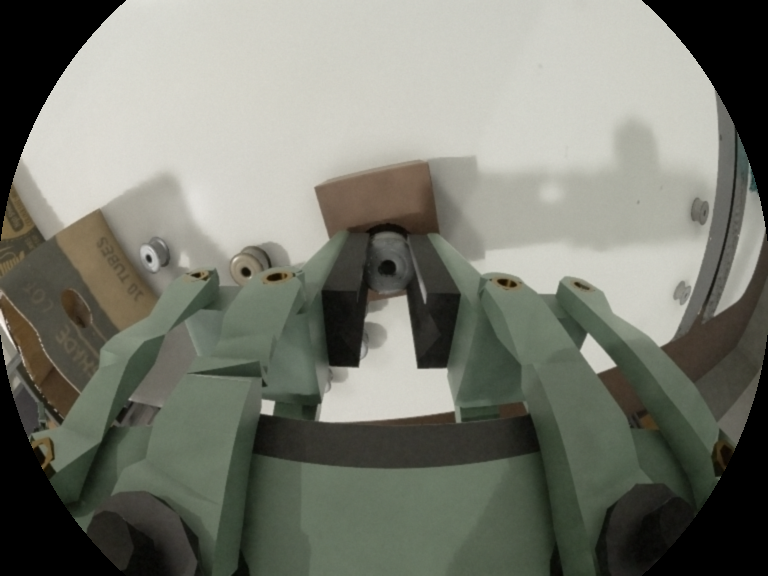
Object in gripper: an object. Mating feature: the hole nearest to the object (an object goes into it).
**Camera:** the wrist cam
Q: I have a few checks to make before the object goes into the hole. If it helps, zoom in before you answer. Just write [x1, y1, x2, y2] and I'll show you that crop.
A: [330, 200, 460, 330]
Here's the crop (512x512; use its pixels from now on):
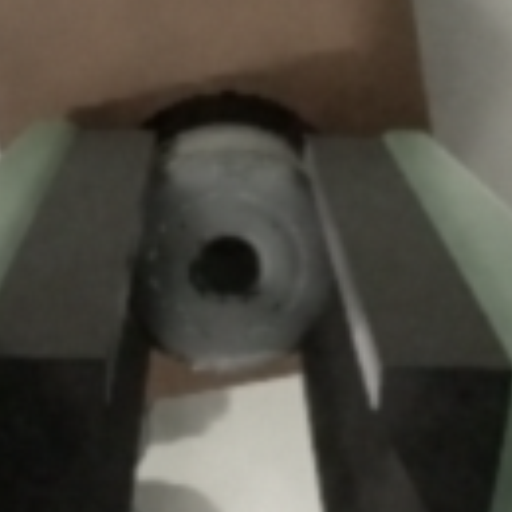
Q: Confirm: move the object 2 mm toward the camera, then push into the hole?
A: Not yet. Tilt the object's tail end 5° away from the camera, pivoting on its leading end. Then make that move, and push it straight in.
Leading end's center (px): (227, 227)
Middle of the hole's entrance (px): (225, 208)
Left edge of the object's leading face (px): (119, 229)
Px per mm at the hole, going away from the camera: 9.0
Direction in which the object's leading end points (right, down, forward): [0.00, -0.42, 0.91]
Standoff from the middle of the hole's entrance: 1 mm
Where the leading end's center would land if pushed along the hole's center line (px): (227, 221)
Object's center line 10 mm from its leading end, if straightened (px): (228, 268)
